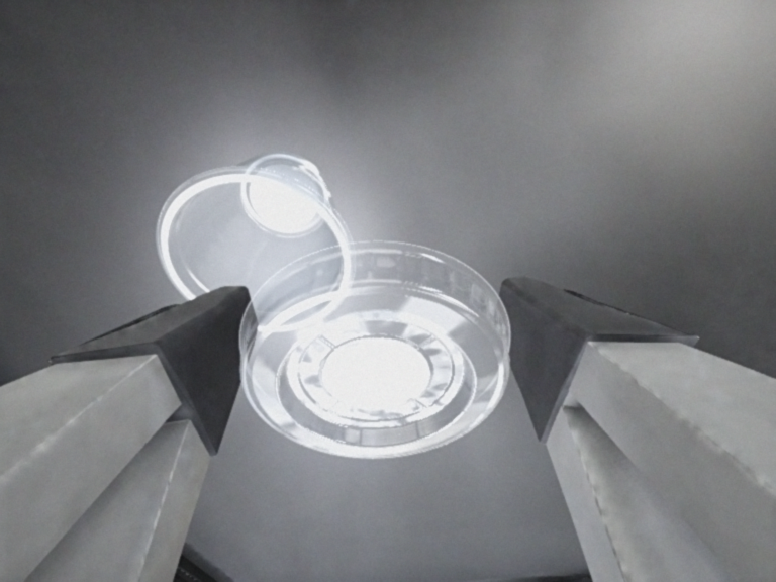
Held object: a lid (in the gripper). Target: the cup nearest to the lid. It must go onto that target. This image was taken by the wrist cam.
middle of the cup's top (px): (258, 263)
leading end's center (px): (376, 355)
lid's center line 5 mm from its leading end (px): (376, 377)
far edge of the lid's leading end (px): (350, 431)
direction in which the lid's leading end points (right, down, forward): [-0.03, -0.61, 0.79]
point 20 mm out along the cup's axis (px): (234, 324)
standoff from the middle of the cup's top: 26.4 mm
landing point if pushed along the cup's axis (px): (375, 270)
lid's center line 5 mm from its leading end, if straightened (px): (376, 377)
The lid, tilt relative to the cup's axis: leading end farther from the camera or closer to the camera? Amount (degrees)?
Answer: 0 degrees
